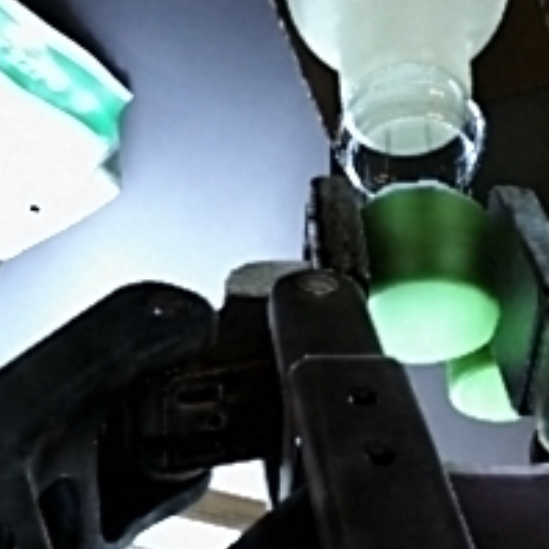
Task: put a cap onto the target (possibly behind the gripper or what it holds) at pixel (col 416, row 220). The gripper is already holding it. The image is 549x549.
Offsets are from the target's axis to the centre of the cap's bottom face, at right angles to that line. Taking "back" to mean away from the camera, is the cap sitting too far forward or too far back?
too far forward
